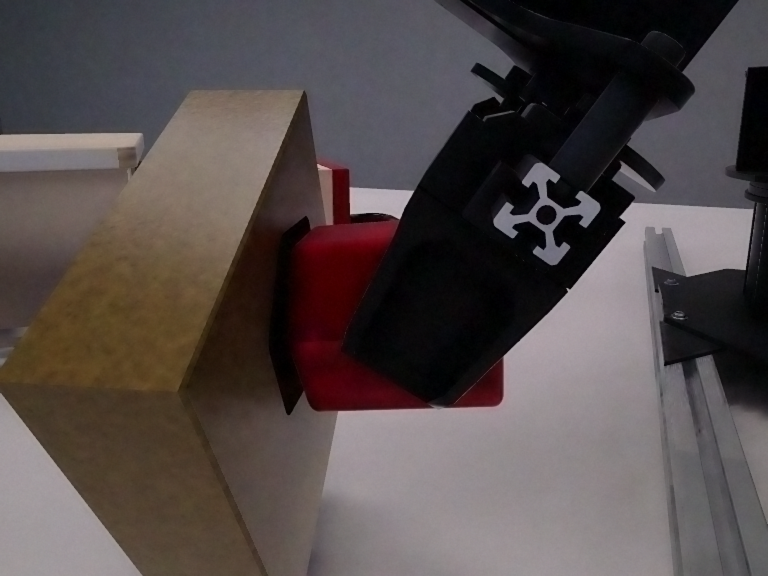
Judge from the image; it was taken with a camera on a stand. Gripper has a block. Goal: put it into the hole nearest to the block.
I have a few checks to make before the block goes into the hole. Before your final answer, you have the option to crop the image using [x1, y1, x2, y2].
[0, 90, 420, 510]
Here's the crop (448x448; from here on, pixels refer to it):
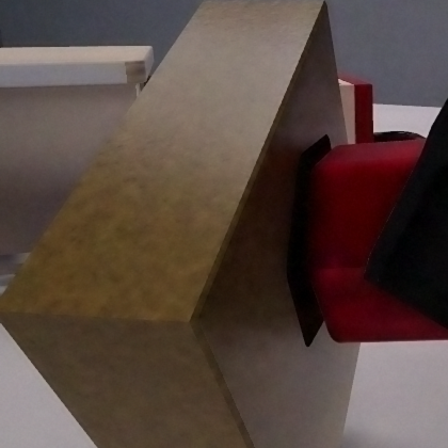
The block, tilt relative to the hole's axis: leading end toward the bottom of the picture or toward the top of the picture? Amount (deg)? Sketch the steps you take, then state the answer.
Leading end at x=331, y=241
10 mm back along its center line: x=376, y=239
If it were straight, that would be at x=377, y=243
The difference has a component of 4.1 px toward the top of the picture
At about 4.7 px/mm, that's 4.1 / 4.7 = 0.9 mm
Its tail end leans asin(0.9 / 10) = 5° that way, so its leading end points toward the bottom of the picture
Answer: 5 deg down
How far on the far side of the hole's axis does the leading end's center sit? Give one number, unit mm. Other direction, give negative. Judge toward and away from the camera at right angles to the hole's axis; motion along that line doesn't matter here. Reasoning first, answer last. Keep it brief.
Leading end at x=331, y=241, hole at x=318, y=237
Gap along the axis ≈ 2.9 mm
Pushed straight in, it lands at x=317, y=241
Its miss has a component of 0.4 px nearer to the camera
Scale that way ≈ 1.16 px/mm
Offset = 0.4 / 1.16 = 0.3 mm
Answer: -0.3
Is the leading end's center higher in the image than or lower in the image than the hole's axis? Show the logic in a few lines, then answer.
Leading end at x=331, y=241, hole at x=318, y=237
Gap along the axis ≈ 2.9 mm
Pushed straight in, it lands at x=317, y=241
Its miss has a component of 3.8 px toward the bottom of the picture
Scale that way ≈ 4.64 px/mm
Offset = 3.8 / 4.64 = 0.8 mm
Answer: lower
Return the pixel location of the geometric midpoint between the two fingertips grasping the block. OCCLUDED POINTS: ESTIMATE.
x=433, y=253
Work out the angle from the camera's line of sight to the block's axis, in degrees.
76
